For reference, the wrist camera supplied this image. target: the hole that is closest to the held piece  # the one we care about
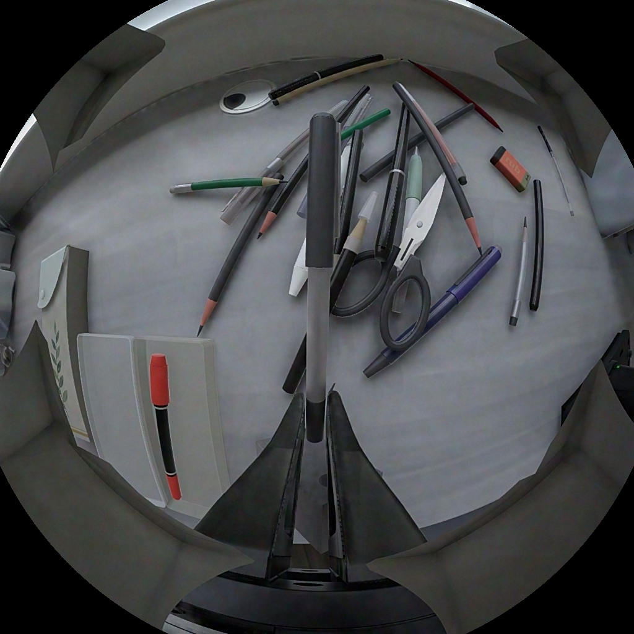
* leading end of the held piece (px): [314, 437]
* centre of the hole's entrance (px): [330, 480]
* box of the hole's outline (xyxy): [318, 473, 342, 487]
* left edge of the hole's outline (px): [318, 480]
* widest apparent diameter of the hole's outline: 23 px
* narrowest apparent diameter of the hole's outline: 14 px
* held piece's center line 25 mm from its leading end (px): [315, 394]
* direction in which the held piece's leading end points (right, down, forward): [-0.02, 0.97, 0.25]
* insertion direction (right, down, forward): [0.00, 1.00, 0.01]
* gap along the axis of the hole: 20.7 mm
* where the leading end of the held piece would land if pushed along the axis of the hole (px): [314, 470]
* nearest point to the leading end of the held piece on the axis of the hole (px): [331, 445]
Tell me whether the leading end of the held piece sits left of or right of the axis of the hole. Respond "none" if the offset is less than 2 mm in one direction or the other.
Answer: left
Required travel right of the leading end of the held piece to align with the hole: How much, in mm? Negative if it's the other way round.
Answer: 7.8
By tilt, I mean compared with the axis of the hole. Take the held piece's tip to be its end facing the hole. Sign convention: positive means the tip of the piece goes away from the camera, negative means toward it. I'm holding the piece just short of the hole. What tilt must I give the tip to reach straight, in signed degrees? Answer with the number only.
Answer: -14
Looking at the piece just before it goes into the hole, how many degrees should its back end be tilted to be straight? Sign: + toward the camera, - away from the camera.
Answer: -14°
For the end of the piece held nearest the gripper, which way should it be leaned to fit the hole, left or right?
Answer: left
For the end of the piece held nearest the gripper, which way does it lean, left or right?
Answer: right
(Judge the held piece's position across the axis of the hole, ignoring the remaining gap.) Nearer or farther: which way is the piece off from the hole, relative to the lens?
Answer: Farther
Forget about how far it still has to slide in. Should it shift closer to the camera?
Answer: Yes
